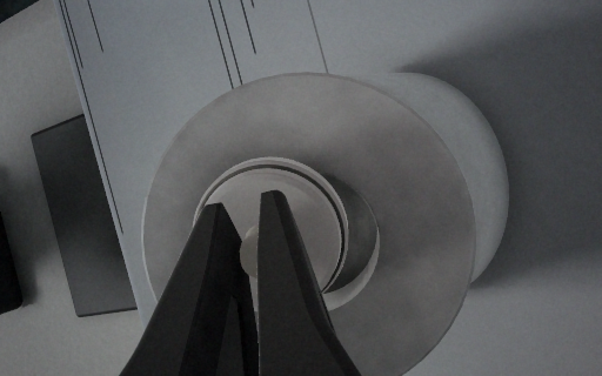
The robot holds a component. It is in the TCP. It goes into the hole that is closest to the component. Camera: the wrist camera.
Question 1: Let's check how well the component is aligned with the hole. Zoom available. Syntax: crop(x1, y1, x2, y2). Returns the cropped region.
crop(80, 30, 420, 370)
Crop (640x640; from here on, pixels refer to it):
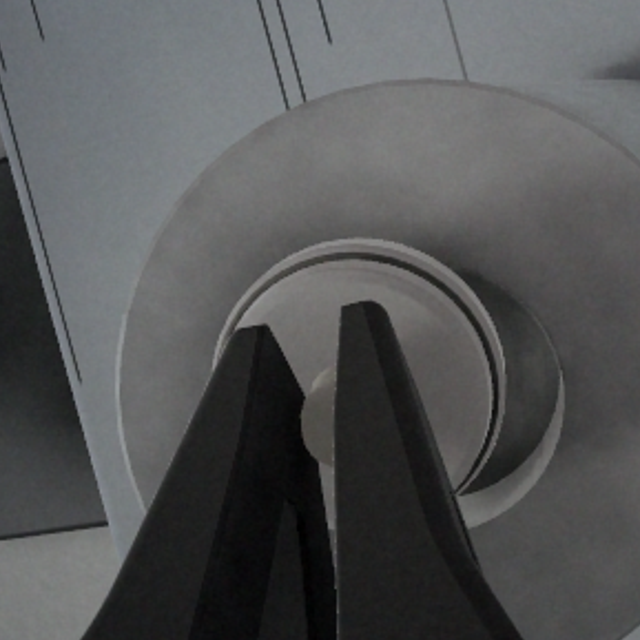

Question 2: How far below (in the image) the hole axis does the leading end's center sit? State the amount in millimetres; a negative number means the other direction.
-3.7

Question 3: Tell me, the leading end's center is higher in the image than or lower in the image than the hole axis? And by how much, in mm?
higher, 3.7 mm

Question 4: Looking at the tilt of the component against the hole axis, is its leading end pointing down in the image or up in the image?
up

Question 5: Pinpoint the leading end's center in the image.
(362, 378)

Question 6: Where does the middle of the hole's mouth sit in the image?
(424, 400)

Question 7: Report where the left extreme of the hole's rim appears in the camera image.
(287, 397)

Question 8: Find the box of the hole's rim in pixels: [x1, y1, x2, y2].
[287, 261, 564, 534]

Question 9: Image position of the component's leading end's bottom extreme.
(364, 514)

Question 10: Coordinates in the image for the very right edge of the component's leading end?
(505, 380)

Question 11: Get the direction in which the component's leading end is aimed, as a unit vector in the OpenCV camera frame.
[0.07, -0.19, 0.98]

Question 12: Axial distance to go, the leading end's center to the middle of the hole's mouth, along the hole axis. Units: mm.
Hard to tell from nearly end-on: probably 0 to 14 mm. A side view would settle it.

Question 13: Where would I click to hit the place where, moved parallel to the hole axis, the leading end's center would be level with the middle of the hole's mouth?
(370, 366)

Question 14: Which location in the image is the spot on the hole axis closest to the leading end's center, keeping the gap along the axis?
(420, 414)

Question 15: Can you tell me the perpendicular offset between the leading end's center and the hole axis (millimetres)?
7.0 mm
